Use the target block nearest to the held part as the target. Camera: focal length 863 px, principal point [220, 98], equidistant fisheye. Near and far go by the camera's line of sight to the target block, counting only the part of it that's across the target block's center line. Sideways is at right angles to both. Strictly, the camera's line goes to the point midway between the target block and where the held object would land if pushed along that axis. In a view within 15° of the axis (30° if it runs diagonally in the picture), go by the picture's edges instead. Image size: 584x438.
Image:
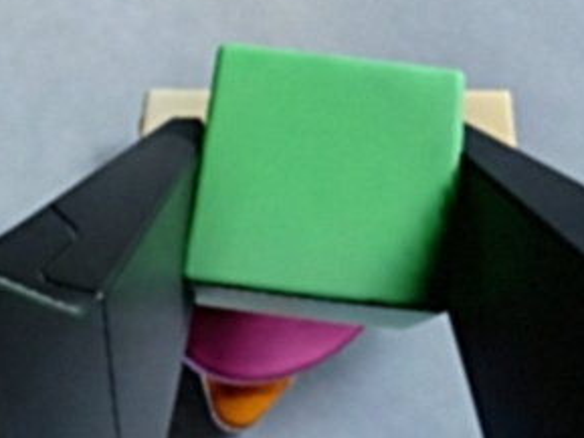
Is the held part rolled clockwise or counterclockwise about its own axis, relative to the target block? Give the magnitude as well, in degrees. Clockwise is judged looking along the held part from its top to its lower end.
clockwise, 9°
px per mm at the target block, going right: 6.7
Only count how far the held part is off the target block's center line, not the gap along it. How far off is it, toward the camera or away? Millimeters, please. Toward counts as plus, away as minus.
+11.7 mm
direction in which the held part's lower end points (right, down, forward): [0.04, 0.33, 0.94]
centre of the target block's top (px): [331, 155]
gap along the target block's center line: 3.7 mm
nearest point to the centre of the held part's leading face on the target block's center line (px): [335, 145]
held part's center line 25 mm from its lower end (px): [328, 174]
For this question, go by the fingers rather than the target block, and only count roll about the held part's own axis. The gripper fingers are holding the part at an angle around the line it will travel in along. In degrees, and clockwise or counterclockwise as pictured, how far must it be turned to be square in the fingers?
7 degrees, counterclockwise
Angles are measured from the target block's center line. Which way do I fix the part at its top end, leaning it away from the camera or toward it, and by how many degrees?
Away from the camera, 8°
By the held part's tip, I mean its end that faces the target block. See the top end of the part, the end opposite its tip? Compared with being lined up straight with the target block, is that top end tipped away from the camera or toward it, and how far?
Toward the camera, 8 degrees.
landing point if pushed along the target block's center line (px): [310, 227]
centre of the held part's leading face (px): [313, 219]
